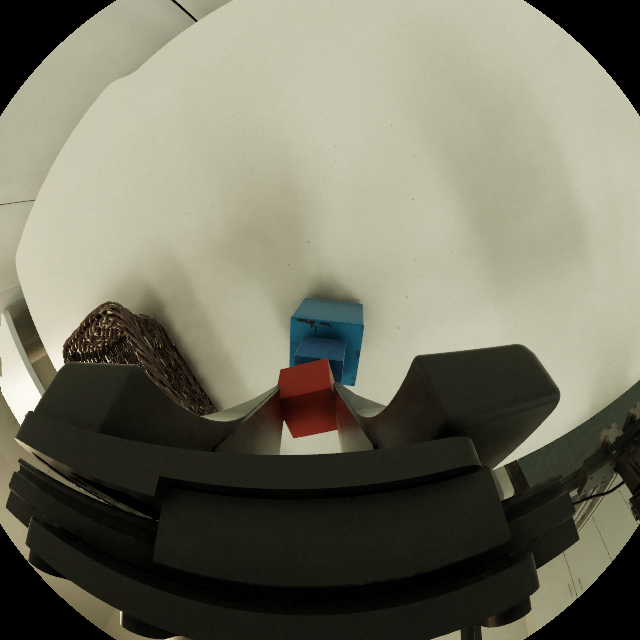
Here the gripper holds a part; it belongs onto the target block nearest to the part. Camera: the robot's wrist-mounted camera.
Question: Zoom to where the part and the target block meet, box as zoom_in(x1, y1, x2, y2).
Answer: zoom_in(260, 330, 370, 440)
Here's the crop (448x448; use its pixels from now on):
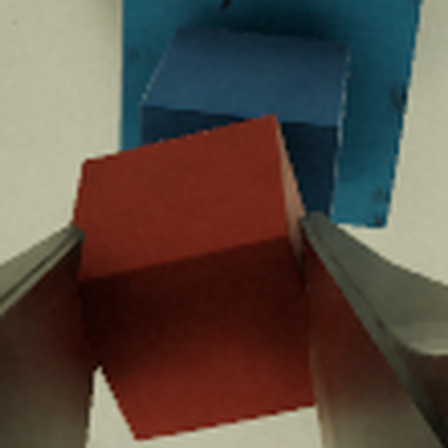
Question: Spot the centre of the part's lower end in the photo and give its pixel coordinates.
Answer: (205, 217)
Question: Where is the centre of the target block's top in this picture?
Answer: (233, 200)
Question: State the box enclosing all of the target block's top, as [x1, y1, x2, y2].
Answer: [137, 103, 341, 289]
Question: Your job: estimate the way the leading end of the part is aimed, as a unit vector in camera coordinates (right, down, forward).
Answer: [-0.03, -0.36, 0.93]
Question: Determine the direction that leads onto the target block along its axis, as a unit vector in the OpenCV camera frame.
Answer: [0.14, -0.35, 0.93]
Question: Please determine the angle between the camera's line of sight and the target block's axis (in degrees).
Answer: 35°
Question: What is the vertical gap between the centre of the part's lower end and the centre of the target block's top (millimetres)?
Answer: 5 mm
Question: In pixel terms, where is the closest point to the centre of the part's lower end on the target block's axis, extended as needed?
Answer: (228, 219)
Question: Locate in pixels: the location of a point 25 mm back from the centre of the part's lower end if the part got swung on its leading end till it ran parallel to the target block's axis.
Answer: (171, 325)
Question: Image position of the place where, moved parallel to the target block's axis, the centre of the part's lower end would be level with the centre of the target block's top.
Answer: (211, 199)
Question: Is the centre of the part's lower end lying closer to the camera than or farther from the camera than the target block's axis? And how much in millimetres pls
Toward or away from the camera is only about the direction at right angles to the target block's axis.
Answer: Farther, 1 mm
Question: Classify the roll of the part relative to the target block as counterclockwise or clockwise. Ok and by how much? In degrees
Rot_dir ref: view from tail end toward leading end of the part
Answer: Counterclockwise, 18°
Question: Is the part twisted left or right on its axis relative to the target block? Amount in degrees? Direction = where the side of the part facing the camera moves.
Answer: Left, 18°
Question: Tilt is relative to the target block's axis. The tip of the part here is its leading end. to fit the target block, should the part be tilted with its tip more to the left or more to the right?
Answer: right
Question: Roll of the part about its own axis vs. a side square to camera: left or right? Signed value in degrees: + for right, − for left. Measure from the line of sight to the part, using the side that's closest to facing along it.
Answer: -16
